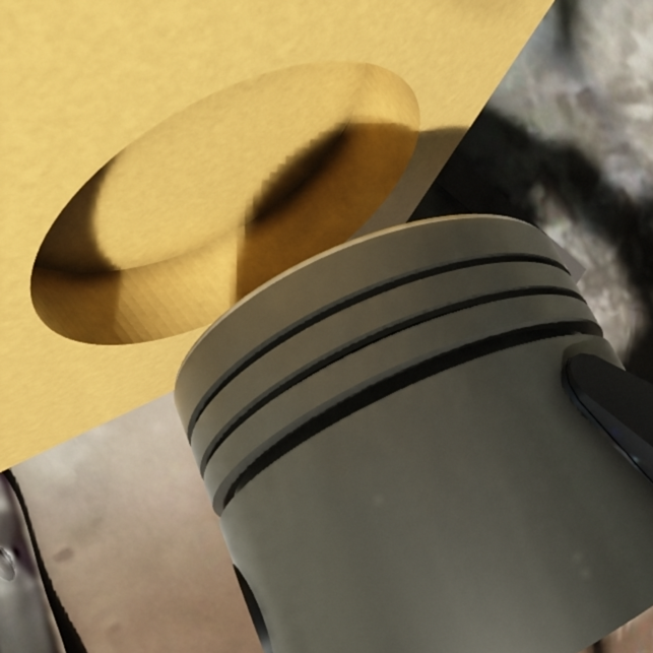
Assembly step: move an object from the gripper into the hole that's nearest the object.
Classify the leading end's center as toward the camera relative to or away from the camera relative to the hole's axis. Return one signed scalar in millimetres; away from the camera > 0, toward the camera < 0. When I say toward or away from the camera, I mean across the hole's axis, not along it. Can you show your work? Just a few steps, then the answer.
Leading end at (382, 339), hole at (255, 222)
Gap along the axis ≈ 25.9 mm
Pushed straight in, it lands at (284, 209)
Its miss has a component of 4.8 px away from the camera
Scale that way ≈ 2.89 px/mm
Offset = 4.8 / 2.89 = 1.7 mm
=> 1.7
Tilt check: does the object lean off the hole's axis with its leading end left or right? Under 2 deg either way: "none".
Right
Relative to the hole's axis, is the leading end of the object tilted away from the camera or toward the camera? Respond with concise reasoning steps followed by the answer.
If it were straight, the object would be seen about 79° from end-on
It's seen about 67° from end-on
Its rear end leans 79 - 67 = 12° toward the camera, so its leading end points away from the camera
=> Away
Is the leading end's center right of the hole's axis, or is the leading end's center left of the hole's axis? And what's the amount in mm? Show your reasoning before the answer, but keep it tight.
Leading end at (382, 339), hole at (255, 222)
Gap along the axis ≈ 25.9 mm
Pushed straight in, it lands at (284, 209)
Its miss has a component of 30.3 px right
Scale that way ≈ 6.47 px/mm
Offset = 30.3 / 6.47 = 4.7 mm
=> 4.7 mm right
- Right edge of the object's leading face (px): (554, 259)
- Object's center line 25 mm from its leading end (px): (449, 480)
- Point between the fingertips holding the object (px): (402, 473)
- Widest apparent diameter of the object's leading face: 408 px
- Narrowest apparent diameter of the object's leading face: 168 px
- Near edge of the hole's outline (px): (167, 117)
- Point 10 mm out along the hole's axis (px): (294, 273)
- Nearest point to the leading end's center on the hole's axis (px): (357, 355)
